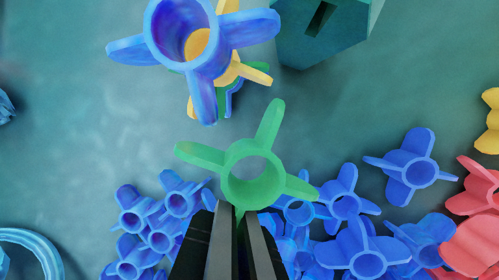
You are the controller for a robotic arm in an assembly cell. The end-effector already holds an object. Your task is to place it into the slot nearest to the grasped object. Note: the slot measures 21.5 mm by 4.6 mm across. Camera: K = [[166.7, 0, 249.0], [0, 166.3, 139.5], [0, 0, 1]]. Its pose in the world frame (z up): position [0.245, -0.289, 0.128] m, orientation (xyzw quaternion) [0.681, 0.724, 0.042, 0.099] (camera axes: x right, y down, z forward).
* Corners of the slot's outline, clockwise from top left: (321, 0), (337, 5), (314, 37), (303, 34)
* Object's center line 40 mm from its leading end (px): (239, 197)
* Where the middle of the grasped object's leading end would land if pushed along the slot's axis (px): (309, 16)
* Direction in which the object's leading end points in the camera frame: [0.36, -0.92, -0.12]
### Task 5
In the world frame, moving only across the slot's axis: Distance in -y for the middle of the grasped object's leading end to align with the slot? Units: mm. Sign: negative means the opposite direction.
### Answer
-3.2
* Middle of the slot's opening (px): (317, 22)
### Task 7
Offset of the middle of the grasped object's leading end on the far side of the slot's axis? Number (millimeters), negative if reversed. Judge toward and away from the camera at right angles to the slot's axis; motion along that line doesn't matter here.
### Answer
-2.2
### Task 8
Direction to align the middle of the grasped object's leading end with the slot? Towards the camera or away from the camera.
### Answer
Away
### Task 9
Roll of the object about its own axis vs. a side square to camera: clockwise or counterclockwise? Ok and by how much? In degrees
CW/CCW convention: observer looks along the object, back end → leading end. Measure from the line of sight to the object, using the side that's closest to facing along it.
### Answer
Clockwise, 14°
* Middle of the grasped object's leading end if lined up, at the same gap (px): (286, 102)
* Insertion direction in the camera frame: [0.33, -0.92, -0.21]
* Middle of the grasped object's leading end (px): (278, 99)
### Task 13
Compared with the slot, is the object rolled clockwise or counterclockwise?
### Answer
Clockwise
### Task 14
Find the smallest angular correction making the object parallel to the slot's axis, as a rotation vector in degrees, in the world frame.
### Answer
[1, 5, 2]
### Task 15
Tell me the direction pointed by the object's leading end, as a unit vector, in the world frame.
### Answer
[-0.95, 0.30, -0.09]
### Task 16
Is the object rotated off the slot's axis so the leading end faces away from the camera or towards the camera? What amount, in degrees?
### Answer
Away, 5°
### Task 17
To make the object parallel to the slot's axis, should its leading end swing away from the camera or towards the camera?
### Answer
Towards
